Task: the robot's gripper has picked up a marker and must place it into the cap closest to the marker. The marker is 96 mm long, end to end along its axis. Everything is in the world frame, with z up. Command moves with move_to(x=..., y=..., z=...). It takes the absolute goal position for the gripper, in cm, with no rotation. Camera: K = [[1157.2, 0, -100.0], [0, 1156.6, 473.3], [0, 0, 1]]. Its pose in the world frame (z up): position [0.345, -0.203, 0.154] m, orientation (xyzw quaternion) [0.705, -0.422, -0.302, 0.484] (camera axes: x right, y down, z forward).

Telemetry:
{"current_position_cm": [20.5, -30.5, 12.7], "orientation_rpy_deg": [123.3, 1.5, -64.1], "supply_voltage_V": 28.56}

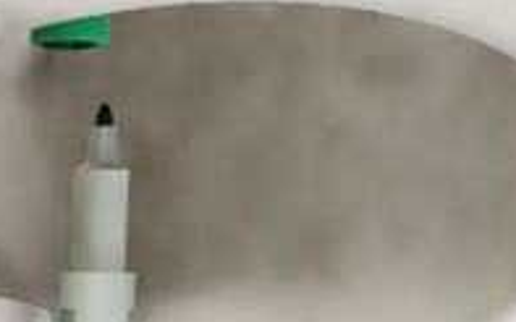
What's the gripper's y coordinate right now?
-30.5
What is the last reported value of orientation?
[123.3, 1.5, -64.1]
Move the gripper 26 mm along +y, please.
move_to(x=20.5, y=-27.9, z=12.7)
